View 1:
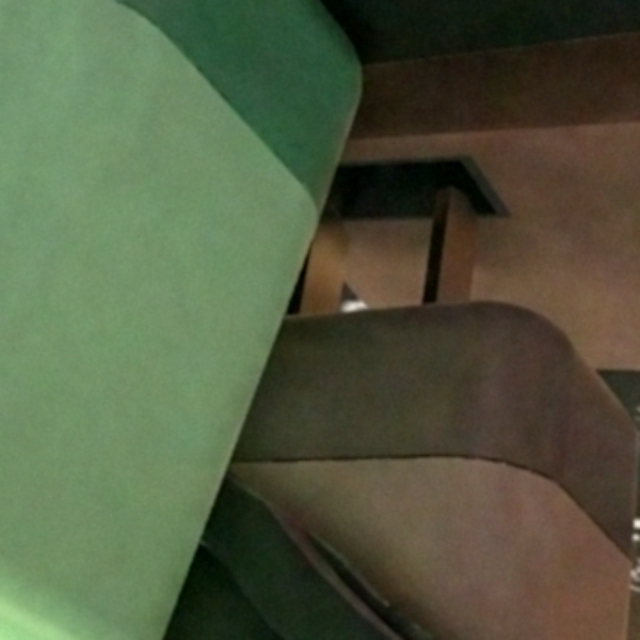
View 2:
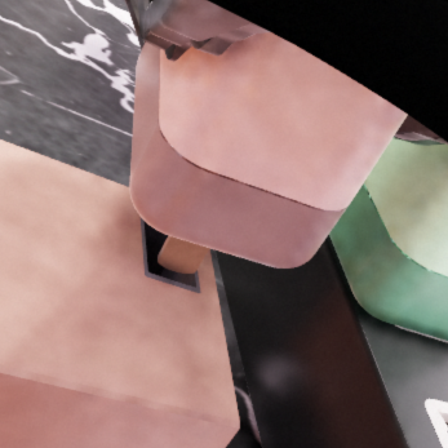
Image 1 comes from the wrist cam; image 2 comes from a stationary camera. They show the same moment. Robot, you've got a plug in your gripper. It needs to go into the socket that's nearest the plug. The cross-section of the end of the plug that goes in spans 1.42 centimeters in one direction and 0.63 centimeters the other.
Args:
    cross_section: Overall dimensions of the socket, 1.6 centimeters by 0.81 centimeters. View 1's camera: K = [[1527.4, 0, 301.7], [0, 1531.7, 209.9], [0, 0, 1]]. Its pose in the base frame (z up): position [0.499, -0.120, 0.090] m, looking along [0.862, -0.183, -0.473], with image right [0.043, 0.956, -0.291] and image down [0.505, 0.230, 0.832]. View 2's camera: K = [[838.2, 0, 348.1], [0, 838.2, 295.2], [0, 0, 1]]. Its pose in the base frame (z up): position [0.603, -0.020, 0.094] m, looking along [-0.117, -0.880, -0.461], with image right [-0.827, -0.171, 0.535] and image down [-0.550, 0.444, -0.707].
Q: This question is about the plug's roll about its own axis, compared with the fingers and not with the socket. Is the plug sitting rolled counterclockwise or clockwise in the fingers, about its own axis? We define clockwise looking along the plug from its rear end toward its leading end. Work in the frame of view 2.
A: clockwise
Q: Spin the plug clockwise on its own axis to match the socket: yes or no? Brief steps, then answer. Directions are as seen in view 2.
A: Across its leading end, its midline runs from [155, 235] to [192, 246]
Matched to the socket, that would run from [155, 236] to [192, 246]
So it's rolled about 2° clockwise
Answer: no
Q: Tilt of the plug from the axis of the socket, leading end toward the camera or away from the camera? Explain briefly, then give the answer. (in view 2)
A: Leading end at [174, 241]
30 mm back along its center line: [255, 93]
If it were straight, that would be at [266, 87]
The difference has a component of 9.2 px toward the camera
At about 2.38 px/mm, that's 9.2 / 2.38 = 3.9 mm
Its rear end leans asin(3.9 / 30) = 7° that way, so its leading end points away from the camera
Answer: away
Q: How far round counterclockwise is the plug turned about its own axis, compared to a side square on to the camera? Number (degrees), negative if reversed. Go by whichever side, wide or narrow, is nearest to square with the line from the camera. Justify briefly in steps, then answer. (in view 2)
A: Across its leading end, its midline runs from [155, 235] to [192, 246]
Square to the camera, that would run from [156, 231] to [191, 250]
So it's rolled about 18° counterclockwise
Answer: +18
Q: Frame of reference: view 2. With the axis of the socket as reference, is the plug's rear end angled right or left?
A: left
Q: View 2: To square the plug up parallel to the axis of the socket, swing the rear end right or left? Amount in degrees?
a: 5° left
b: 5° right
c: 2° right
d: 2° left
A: c
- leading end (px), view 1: [393, 205]
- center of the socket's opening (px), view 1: [398, 190]
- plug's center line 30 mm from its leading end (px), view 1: [342, 535]
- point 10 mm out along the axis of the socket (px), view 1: [368, 287]
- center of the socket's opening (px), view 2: [169, 248]
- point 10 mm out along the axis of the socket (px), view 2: [197, 201]
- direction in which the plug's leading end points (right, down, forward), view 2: [-0.50, 0.65, 0.57]
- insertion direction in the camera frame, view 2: [-0.54, 0.71, 0.46]
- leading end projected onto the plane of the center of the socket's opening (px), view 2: [169, 248]
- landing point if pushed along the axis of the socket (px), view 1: [398, 190]
